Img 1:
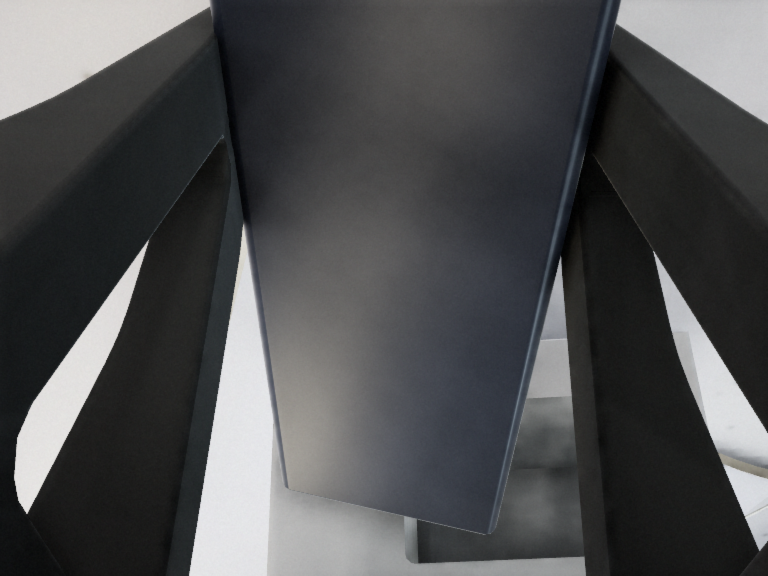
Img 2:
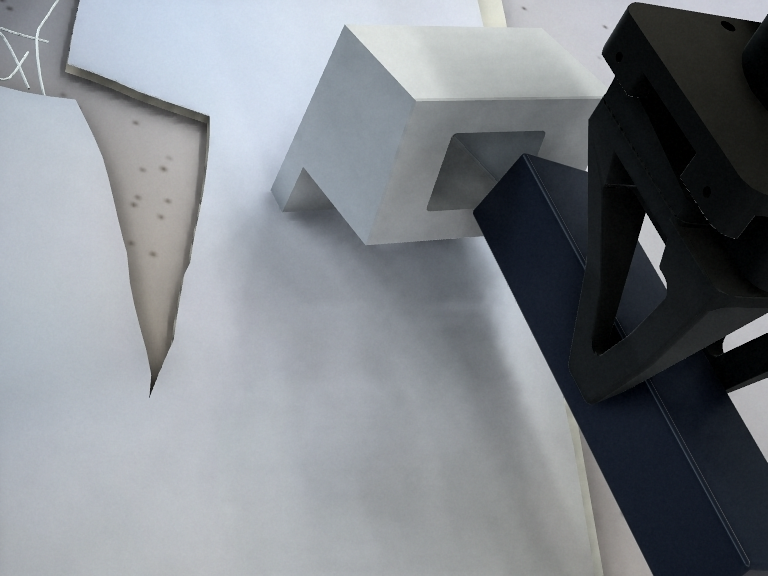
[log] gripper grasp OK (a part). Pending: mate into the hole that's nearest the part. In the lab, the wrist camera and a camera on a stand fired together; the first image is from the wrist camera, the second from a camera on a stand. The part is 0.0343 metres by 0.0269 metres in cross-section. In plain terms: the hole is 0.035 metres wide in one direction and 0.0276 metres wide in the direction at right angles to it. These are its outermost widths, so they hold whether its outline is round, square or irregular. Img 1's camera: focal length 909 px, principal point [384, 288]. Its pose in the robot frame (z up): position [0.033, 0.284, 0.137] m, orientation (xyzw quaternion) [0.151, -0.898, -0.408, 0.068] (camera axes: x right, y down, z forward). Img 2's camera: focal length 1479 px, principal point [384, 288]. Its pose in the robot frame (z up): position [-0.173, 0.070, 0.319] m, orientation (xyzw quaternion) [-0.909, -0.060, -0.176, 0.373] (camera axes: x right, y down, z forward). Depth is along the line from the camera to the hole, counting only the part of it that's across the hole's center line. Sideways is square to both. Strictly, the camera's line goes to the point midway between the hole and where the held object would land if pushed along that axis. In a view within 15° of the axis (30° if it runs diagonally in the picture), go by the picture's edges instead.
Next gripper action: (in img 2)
Tilt the part's back end 12° right, pivoting on its leading end. Roll it 14° counterclockwise, as seen from its back end. Move the part 6.3 mm left and 16.1 mm towards the camera. Then push it straight in.
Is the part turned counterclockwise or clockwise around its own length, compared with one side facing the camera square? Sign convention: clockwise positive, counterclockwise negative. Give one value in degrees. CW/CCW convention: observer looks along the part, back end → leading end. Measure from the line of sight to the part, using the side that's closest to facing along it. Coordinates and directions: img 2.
-31
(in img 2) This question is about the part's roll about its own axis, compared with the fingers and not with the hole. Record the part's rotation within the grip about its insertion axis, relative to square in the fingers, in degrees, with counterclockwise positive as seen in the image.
-11°
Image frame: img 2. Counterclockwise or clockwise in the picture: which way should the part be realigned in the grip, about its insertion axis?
counterclockwise
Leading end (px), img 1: [404, 442]
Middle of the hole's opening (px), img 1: [506, 476]
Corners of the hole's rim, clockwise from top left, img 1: [400, 405], [600, 394], [624, 554], [405, 564]
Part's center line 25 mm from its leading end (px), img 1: [409, 354]
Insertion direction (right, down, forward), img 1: [0.09, 0.49, 0.87]
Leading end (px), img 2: [535, 192]
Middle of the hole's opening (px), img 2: [486, 170]
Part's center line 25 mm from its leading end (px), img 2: [568, 252]
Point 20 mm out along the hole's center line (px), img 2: [521, 208]
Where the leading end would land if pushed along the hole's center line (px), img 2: [525, 181]
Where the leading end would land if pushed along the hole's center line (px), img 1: [406, 455]
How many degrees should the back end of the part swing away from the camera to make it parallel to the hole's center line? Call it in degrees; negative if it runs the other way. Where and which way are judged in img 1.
-11
